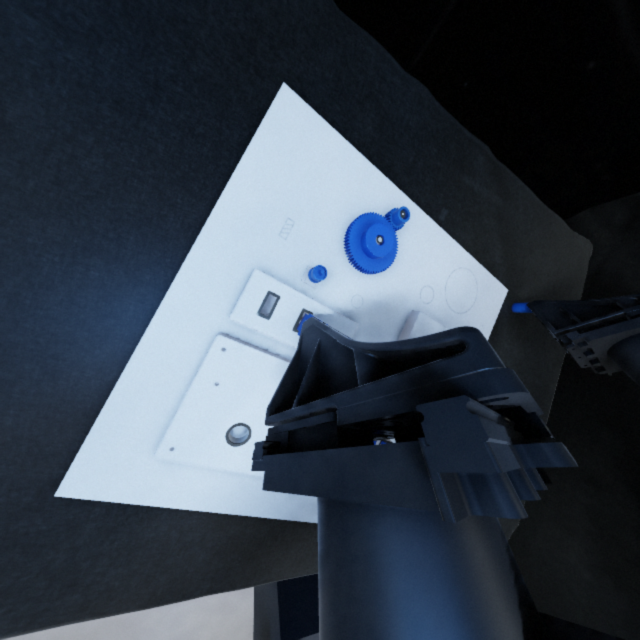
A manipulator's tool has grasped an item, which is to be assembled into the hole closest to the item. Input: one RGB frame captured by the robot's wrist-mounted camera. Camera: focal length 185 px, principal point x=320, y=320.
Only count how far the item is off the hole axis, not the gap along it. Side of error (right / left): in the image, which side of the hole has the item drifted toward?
Left
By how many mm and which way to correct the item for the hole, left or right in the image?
2.0 mm right
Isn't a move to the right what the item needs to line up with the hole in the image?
Yes
